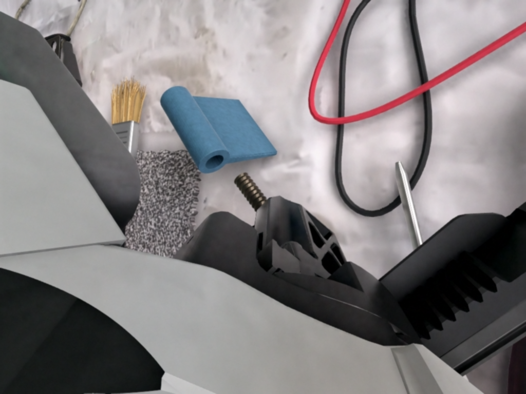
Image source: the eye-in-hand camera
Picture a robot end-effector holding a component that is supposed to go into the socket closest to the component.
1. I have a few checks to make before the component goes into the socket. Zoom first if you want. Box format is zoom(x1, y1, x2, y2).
zoom(180, 110, 290, 220)
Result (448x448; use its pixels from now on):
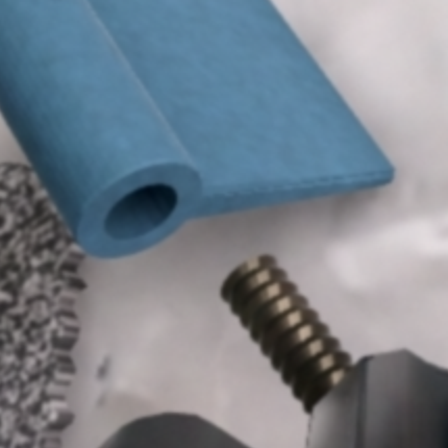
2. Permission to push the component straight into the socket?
No. Tilt the component's rear end 3 deg left and 5 deg away from the camera, pivoting on its leading end. Shift the component 7 mm left and 4 mm toward the camera. Then push it straight in.
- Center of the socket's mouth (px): (141, 212)
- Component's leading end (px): (249, 279)
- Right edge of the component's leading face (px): (277, 260)
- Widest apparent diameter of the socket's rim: 81 px
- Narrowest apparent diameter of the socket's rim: 43 px
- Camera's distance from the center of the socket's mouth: 14.7 cm
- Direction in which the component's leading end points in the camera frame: [-0.55, -0.72, 0.43]
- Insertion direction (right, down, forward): [-0.52, -0.78, 0.36]
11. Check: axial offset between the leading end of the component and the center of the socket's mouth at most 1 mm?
No
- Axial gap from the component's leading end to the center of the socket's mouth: 14 mm
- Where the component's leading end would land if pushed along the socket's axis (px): (197, 199)
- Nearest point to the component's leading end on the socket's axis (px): (192, 295)
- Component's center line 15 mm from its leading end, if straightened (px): (311, 375)
